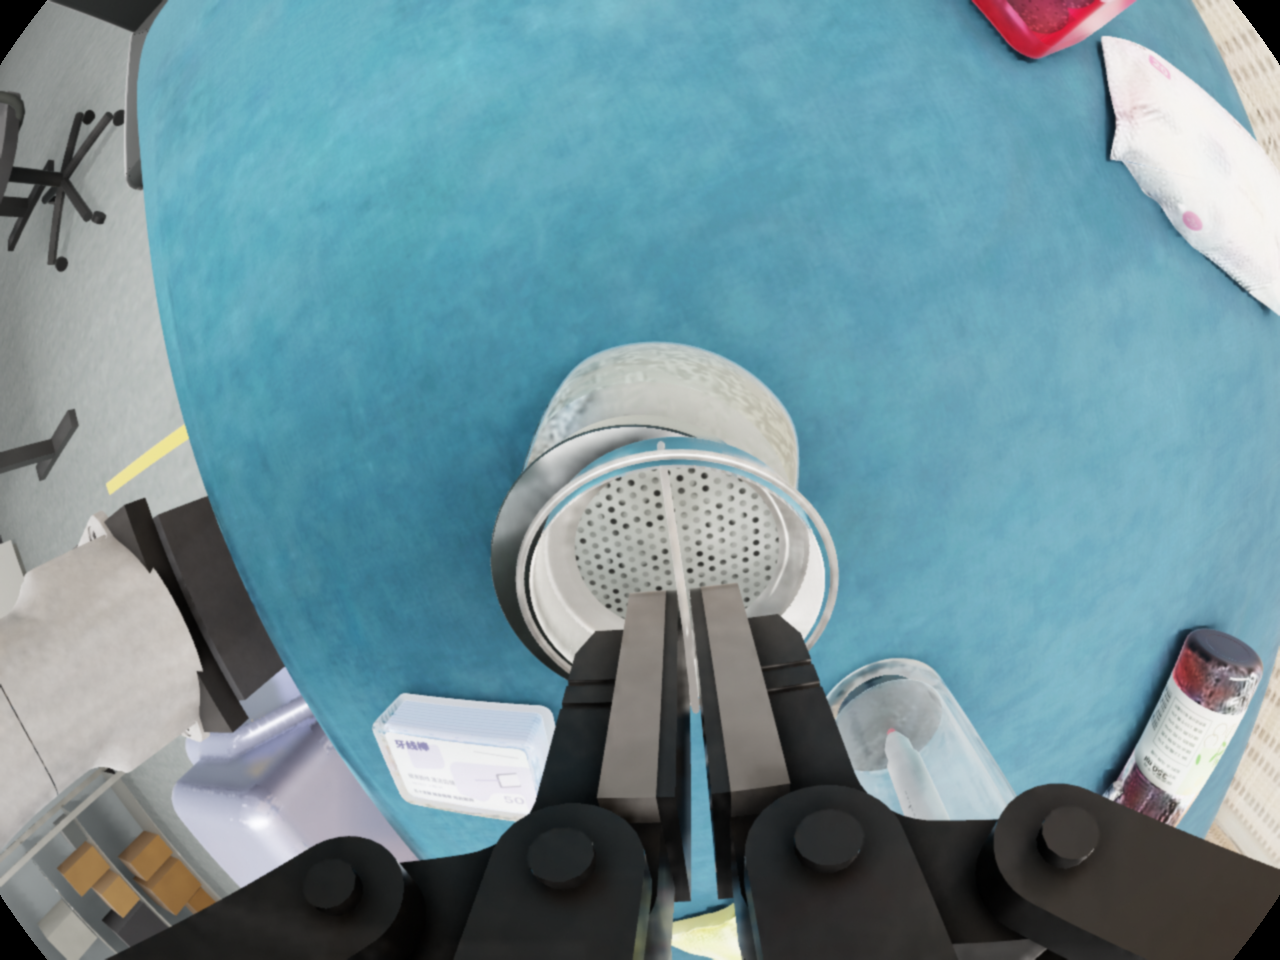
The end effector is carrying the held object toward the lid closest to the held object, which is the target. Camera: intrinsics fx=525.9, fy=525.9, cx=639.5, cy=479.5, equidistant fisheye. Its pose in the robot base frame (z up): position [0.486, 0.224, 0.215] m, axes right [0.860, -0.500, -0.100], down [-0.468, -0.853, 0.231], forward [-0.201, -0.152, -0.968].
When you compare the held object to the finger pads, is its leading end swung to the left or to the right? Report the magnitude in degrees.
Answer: right, 1°

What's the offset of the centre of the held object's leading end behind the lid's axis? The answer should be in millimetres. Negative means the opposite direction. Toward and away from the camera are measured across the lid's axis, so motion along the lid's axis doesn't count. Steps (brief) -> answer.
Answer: Leading end at [676, 554], lid at [635, 578]
Gap along the axis ≈ 12.7 mm
Pushed straight on, it lands at [679, 531]
Its miss has a component of 54.7 px toward the viewer
Scale that way ≈ 4.57 px/mm
Offset = 54.7 / 4.57 = 12.0 mm
Answer: -12.0

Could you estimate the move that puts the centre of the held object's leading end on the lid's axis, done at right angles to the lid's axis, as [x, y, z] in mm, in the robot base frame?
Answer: [-13.0, -4.8, 0.0]

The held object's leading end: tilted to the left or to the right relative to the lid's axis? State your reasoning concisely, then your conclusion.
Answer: Leading end at [676, 554]
10 mm back along its center line: [677, 589]
If it were straight, that would be at [674, 577]
The difference has a component of 5.0 px to the right
At about 6.27 px/mm, that's 5.0 / 6.27 = 0.8 mm
Its tail end leans asin(0.8 / 10) = 5° that way, so its leading end points to the left
Answer: left

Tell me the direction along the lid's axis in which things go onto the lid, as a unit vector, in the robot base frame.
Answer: [0.00, 0.00, -1.00]

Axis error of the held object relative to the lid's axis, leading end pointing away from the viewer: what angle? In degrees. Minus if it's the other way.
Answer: -12

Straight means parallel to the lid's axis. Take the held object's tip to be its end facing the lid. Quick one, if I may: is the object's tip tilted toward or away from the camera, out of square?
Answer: Toward
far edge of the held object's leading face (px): [655, 642]
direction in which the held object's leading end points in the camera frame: [0.05, -0.44, 0.90]
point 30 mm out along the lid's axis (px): [614, 656]
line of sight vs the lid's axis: 25°
